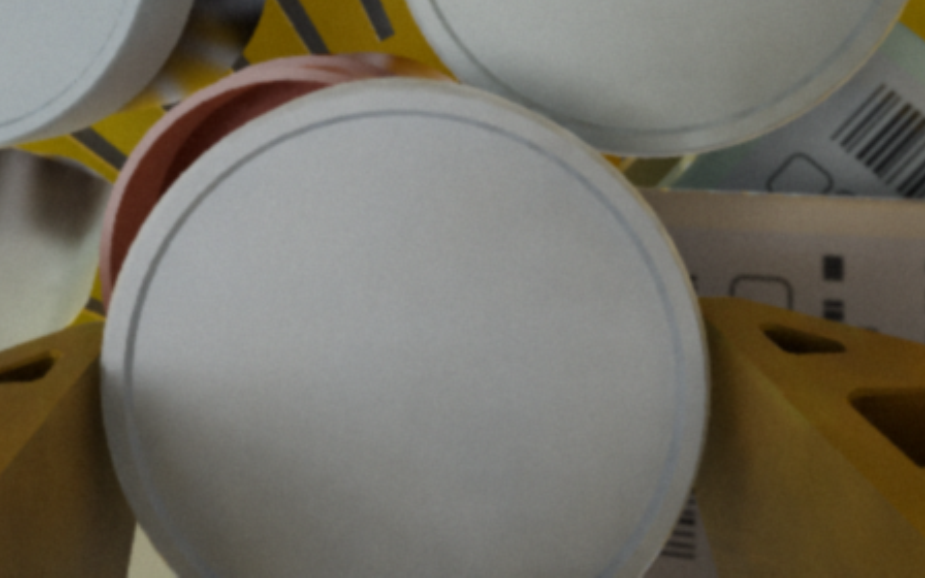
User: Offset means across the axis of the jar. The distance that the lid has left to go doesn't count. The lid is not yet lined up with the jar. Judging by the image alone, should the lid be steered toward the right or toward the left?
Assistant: Toward the left
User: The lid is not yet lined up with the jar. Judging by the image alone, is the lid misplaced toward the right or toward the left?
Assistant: Toward the right
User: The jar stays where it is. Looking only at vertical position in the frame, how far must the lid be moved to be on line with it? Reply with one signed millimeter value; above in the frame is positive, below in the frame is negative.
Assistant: +3.7 mm
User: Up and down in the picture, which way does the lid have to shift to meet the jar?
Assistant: Up
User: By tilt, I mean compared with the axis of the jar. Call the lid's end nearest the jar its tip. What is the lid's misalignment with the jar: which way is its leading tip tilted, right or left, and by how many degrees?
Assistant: Left, 8 degrees
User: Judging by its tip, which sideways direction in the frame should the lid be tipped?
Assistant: Right
